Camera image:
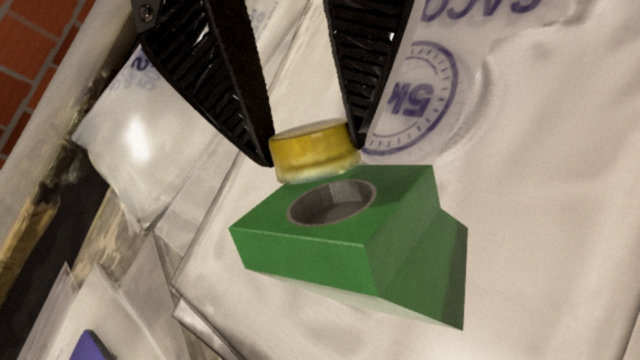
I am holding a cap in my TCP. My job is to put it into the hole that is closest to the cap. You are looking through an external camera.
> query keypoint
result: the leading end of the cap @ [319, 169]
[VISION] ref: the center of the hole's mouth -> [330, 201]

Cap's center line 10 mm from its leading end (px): [312, 139]
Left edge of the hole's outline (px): [289, 213]
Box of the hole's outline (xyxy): [289, 180, 372, 224]
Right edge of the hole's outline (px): [371, 188]
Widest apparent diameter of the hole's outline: 86 px
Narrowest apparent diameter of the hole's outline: 37 px
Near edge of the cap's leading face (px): [323, 179]
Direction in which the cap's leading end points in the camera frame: [0.24, 0.94, 0.24]
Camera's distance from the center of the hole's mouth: 14.6 cm
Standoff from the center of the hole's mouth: 12.8 mm
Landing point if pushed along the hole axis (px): [330, 203]
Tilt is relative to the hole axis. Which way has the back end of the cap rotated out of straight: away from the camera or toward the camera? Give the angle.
Away from the camera, 8°
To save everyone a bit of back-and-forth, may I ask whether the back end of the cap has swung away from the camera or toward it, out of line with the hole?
Away
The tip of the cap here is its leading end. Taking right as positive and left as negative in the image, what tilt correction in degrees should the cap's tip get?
3°
